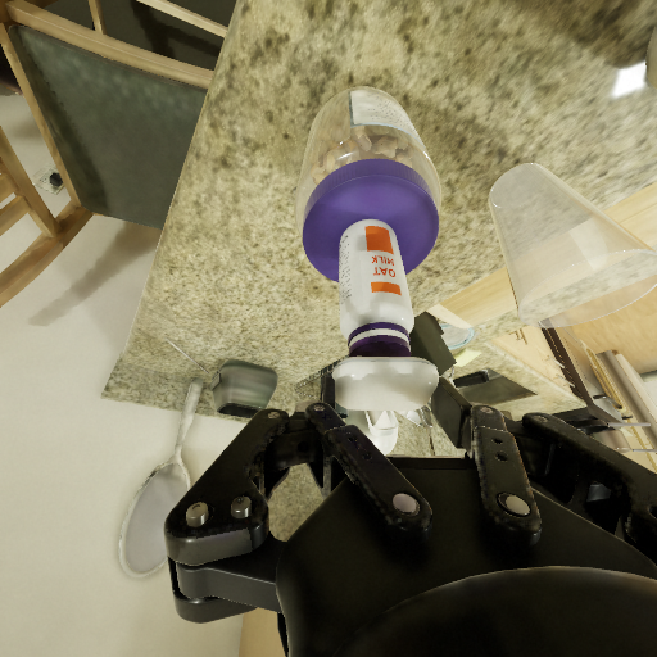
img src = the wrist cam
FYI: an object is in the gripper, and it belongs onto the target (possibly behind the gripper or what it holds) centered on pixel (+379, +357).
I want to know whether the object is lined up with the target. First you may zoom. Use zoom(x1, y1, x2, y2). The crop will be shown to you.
zoom(320, 310, 450, 440)
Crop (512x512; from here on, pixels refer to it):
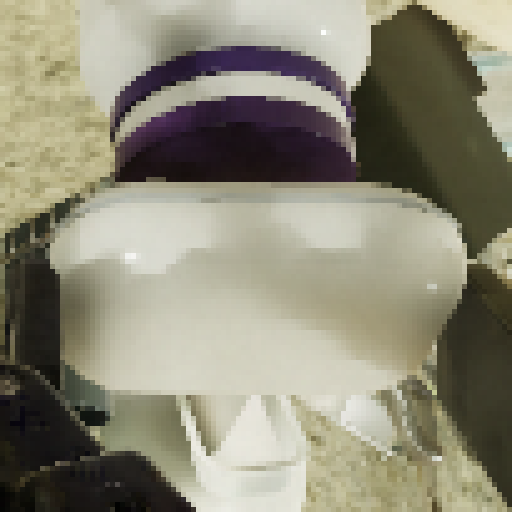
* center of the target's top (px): (234, 185)
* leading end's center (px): (241, 241)
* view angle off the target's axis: 63°
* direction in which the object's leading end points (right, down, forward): [0.03, -0.76, 0.65]
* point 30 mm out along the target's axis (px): (254, 371)
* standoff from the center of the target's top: 9.6 mm
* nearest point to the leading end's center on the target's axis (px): (240, 241)
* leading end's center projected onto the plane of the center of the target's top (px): (235, 185)
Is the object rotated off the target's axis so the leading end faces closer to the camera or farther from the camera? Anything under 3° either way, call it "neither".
farther
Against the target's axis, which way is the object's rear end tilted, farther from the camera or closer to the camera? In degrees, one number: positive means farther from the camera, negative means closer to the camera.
-8
